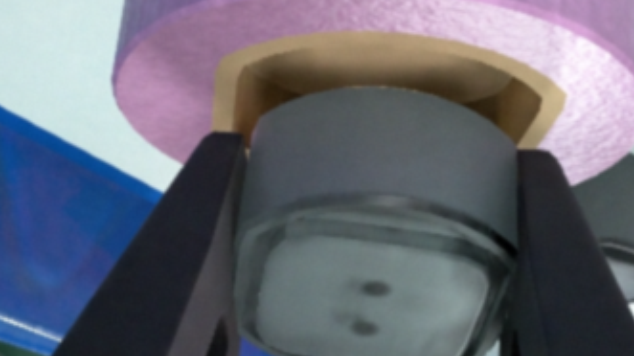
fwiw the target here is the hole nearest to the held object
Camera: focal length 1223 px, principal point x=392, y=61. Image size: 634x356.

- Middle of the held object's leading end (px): x=379, y=180
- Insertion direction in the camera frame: [0.04, -0.89, 0.45]
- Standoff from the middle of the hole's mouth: 5 mm
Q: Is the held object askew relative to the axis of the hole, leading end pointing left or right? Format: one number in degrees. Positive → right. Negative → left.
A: 1
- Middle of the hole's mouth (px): x=381, y=121
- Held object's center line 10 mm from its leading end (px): x=372, y=271
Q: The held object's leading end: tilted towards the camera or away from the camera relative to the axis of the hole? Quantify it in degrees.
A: 17° away
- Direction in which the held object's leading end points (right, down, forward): [0.05, -0.72, 0.69]
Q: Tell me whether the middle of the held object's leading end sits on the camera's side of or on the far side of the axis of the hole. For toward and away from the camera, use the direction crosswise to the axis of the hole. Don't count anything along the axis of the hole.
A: Far side
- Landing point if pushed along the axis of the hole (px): x=381, y=133
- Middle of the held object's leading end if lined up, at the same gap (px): x=378, y=169
